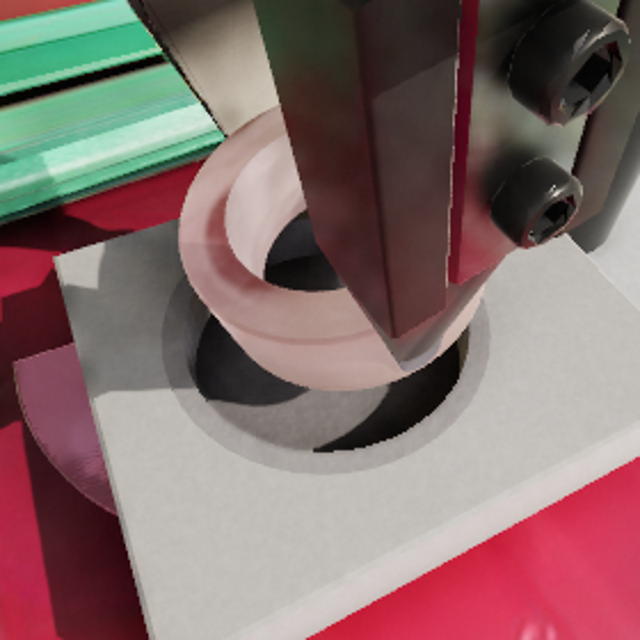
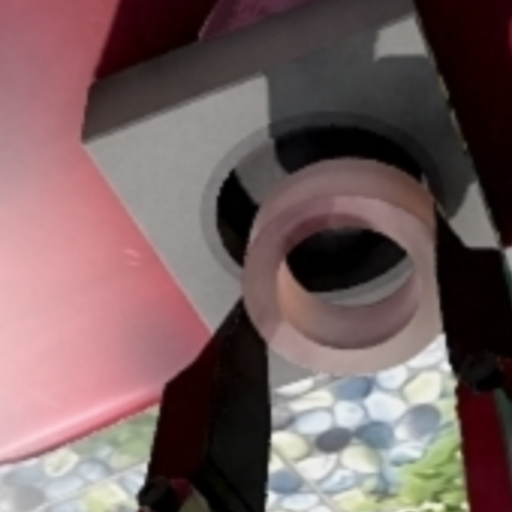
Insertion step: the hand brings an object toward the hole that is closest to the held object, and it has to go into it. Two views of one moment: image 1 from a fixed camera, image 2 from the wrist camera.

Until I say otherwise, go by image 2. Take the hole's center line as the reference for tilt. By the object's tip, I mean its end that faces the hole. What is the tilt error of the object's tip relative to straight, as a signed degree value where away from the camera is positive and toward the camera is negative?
+13°

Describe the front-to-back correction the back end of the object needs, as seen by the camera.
Leaning away from the camera

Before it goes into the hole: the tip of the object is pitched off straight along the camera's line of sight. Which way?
Away from the lens

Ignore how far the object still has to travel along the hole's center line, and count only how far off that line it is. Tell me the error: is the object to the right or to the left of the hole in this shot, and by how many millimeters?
To the right, 4 millimeters

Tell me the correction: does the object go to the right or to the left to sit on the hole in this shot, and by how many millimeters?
To the left, 4 millimeters

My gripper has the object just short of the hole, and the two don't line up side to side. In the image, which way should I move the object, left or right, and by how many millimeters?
Left, 4 mm

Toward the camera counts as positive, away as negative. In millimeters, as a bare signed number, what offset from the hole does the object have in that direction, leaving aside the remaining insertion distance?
-5

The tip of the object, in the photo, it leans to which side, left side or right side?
right

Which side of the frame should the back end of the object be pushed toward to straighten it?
Right
